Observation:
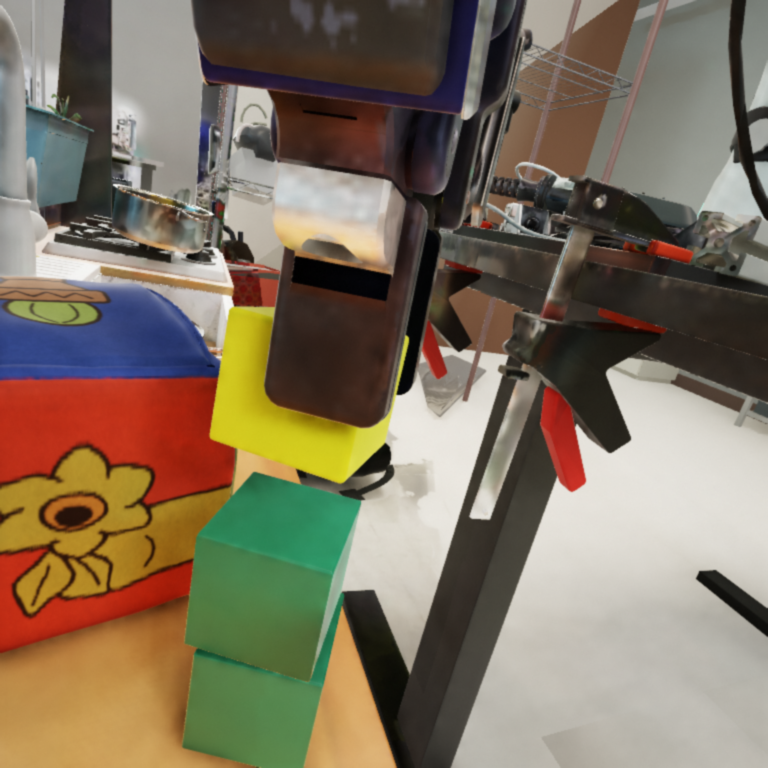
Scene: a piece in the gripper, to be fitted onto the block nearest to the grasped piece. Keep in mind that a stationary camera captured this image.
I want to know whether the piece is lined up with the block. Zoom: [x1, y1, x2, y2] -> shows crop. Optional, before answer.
[120, 400, 430, 710]
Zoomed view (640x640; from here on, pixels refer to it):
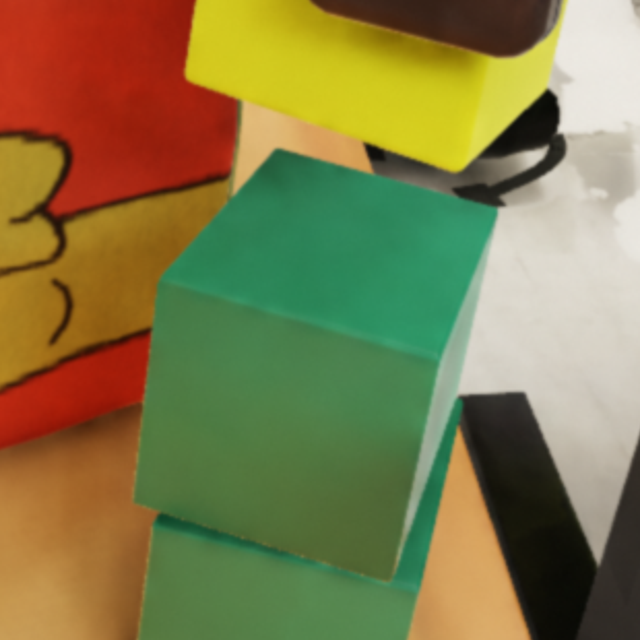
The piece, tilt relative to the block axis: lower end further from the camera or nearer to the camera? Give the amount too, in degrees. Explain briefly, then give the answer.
If it were straight, the piece would be seen about 64° from end-on
It's seen about 69° from end-on
Its tail end leans 69 - 64 = 5° further from the camera, so its lower end points nearer to the camera
Final answer: nearer, 5°
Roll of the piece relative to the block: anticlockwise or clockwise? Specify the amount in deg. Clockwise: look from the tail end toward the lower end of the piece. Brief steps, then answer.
Across its lower end, its midline runs from (261, 48) to (508, 130)
Matched to the block, that would run from (252, 53) to (513, 123)
So it's rolled about 8° clockwise
Final answer: clockwise, 8°
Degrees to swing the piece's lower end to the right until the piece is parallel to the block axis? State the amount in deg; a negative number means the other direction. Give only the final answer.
1
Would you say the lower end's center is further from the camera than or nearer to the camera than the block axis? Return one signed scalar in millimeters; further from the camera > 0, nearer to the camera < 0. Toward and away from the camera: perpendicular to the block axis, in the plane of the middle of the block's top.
0.7
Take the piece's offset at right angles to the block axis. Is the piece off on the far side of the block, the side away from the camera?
Yes
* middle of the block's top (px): (347, 236)
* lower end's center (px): (381, 88)
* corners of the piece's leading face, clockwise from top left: (178, 82), (325, 21), (547, 92), (458, 179)
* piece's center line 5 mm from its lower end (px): (390, 43)
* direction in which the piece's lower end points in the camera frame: [-0.23, 0.95, 0.21]
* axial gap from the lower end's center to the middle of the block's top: 18.2 mm
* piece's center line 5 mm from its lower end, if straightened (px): (389, 45)
